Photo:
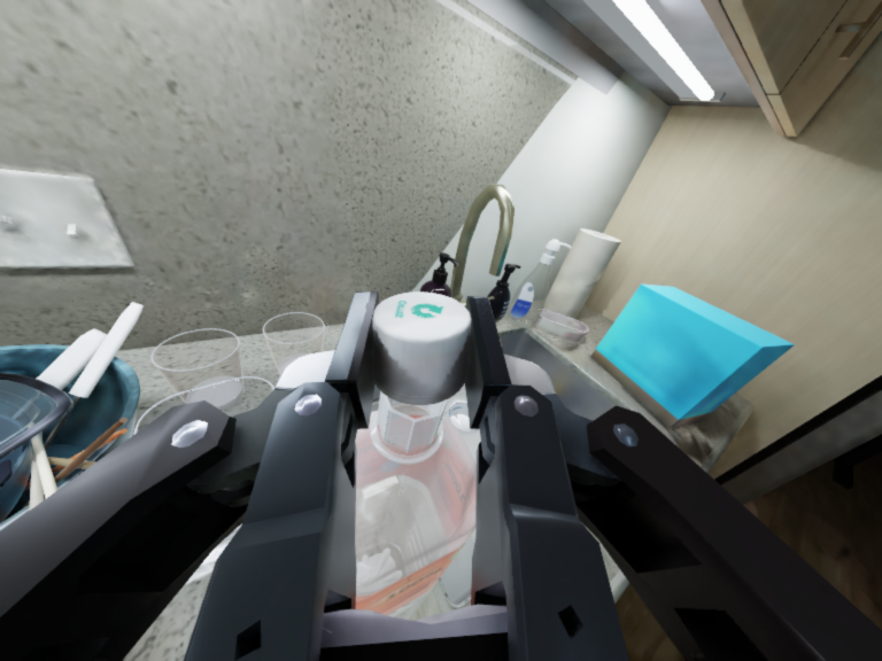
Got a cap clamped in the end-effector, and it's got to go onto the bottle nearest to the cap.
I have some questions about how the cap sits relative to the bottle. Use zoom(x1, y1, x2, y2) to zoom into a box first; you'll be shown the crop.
zoom(320, 280, 510, 470)
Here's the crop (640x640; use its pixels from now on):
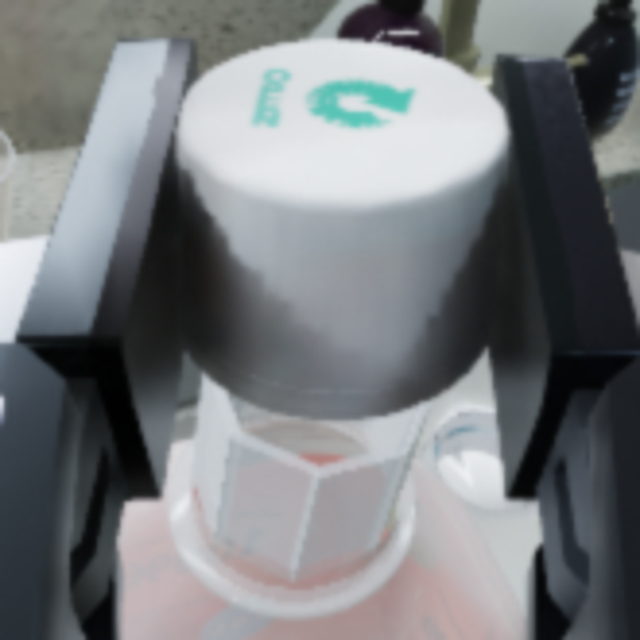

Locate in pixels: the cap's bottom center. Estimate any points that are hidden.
[338, 300]

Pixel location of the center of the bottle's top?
[323, 378]

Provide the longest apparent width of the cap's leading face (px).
318 px

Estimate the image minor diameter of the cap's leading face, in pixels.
215 px

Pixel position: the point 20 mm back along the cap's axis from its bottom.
[345, 139]

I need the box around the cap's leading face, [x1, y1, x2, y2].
[176, 208, 493, 423]

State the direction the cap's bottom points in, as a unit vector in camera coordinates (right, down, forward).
[-0.08, 0.83, 0.56]

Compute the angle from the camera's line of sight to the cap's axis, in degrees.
47.3 degrees

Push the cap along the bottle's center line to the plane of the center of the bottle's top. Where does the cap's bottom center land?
[315, 399]

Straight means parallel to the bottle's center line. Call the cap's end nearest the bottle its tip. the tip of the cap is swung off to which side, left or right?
right

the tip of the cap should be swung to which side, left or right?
left

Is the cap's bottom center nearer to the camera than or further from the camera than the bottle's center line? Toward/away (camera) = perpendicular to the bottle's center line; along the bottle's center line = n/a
nearer

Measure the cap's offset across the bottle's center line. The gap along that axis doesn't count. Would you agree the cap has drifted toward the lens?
Yes

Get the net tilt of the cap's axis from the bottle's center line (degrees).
7.7 degrees

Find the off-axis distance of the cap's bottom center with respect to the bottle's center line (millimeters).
3.4 mm
